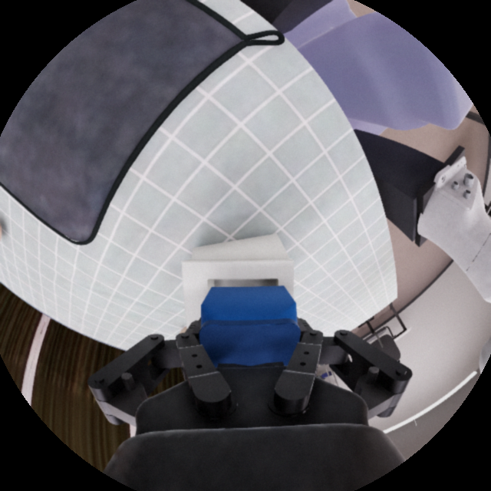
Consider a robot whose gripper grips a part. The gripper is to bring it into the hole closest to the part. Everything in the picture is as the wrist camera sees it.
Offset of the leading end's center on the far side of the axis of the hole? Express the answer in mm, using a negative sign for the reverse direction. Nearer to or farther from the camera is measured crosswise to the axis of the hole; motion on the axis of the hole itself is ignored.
1.3

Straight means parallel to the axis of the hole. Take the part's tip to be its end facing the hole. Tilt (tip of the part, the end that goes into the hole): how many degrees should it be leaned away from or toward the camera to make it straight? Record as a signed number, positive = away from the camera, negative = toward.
4°

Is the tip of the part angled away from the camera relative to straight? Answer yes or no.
no

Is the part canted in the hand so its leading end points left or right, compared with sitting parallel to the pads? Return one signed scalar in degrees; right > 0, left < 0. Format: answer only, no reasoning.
0

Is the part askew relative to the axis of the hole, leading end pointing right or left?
Left
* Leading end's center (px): (248, 319)
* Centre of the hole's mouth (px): (243, 313)
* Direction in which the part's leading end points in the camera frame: [0.00, -0.08, 1.00]
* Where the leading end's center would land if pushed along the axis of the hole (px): (249, 315)
